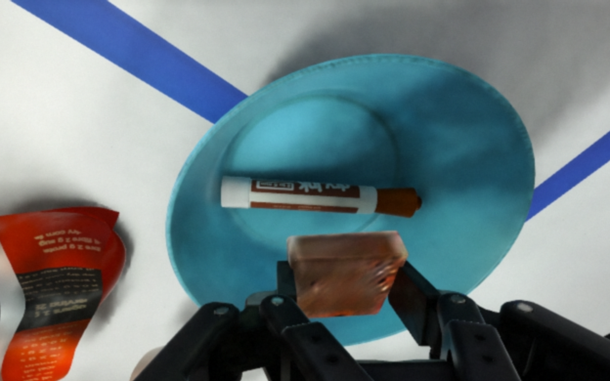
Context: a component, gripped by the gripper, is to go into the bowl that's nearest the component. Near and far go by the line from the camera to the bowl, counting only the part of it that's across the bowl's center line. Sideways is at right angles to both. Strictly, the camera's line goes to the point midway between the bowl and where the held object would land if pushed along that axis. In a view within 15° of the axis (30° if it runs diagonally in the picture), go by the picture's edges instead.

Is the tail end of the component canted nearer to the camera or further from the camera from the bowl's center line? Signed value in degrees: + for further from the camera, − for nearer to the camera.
1
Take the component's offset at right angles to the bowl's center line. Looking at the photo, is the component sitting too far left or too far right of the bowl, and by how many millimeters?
Too far left, 7.2 mm
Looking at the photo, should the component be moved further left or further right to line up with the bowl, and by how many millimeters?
Further right, 7.2 mm
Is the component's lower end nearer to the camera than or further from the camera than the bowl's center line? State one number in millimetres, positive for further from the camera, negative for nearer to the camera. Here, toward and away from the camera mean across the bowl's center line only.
2.6
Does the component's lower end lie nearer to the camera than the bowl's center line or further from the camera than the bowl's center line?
further
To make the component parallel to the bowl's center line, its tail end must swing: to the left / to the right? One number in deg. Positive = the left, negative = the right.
-2
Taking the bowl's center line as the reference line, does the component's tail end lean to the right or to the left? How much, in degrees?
left, 2°
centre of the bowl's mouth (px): (347, 248)
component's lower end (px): (337, 265)
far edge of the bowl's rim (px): (375, 337)
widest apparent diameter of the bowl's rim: 368 px
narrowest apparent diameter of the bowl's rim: 268 px
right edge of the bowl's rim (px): (528, 191)
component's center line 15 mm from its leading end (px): (343, 289)
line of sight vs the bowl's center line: 45°
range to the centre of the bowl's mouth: 18.0 cm
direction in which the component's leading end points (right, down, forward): [-0.05, -0.67, 0.74]
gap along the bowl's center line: 6.9 mm
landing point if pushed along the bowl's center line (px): (334, 255)
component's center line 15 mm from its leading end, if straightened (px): (344, 288)
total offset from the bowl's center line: 7.7 mm
